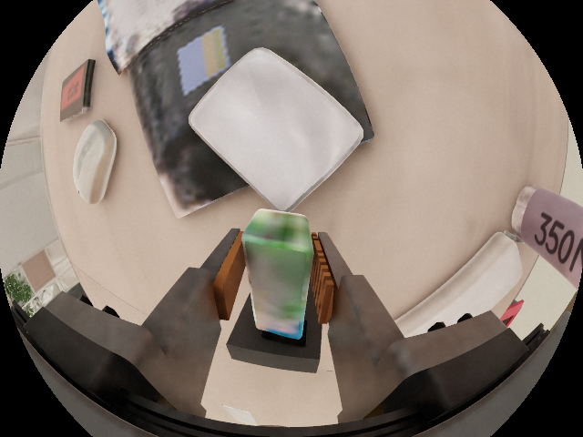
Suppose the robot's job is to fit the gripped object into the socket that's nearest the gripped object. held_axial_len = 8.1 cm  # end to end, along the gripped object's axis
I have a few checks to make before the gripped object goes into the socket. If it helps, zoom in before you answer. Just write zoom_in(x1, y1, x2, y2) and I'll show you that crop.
zoom_in(120, 140, 390, 410)
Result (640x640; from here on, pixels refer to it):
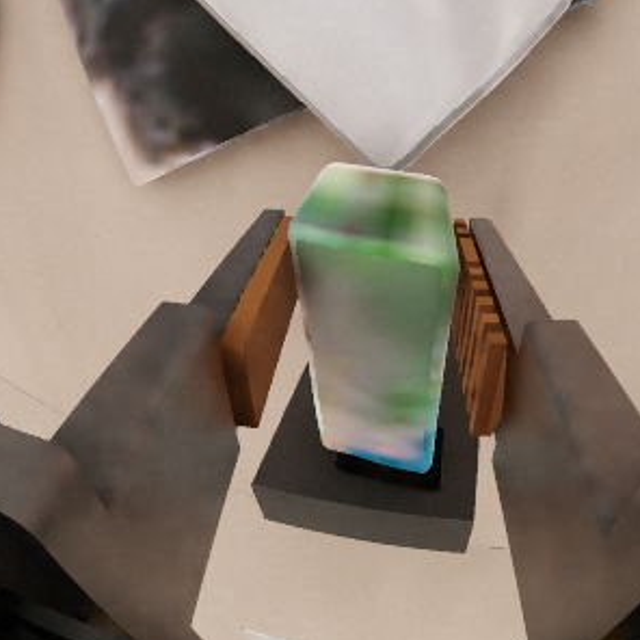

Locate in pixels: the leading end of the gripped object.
(381, 431)

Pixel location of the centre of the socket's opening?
(392, 452)

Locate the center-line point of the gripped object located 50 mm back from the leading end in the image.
(378, 319)

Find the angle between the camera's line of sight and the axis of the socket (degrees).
36°

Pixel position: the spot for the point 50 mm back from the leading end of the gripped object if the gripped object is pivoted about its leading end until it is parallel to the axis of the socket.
(379, 290)

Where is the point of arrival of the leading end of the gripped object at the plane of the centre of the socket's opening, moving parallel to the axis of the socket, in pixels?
(382, 453)

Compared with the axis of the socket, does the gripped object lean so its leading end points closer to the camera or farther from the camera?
farther

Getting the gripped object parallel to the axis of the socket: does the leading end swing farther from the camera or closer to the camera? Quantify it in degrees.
closer, 11°

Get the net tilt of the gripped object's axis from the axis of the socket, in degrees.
11°
